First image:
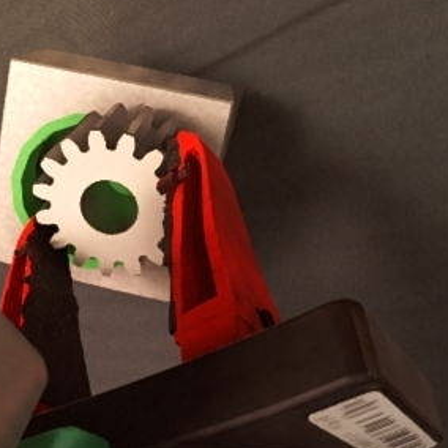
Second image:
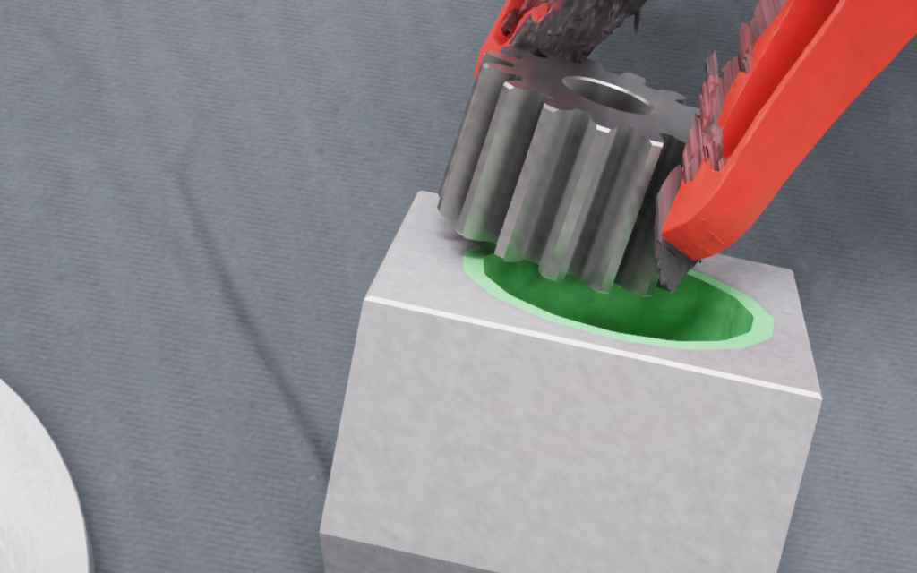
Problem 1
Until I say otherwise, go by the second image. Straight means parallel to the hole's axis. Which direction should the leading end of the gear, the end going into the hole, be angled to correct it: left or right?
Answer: right
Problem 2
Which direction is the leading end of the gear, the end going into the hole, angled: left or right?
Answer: left
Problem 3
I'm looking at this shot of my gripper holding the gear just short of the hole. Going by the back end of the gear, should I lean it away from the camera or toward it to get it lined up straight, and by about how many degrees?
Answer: Away from the camera, 3°
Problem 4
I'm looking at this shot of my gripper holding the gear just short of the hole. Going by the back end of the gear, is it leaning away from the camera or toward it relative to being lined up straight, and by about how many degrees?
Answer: Toward the camera, 3°
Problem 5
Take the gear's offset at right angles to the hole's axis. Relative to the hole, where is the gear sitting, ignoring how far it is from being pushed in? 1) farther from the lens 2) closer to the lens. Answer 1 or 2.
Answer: 1
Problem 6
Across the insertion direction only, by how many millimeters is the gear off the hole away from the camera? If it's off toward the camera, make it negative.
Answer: +11 mm
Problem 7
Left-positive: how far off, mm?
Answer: 11 mm
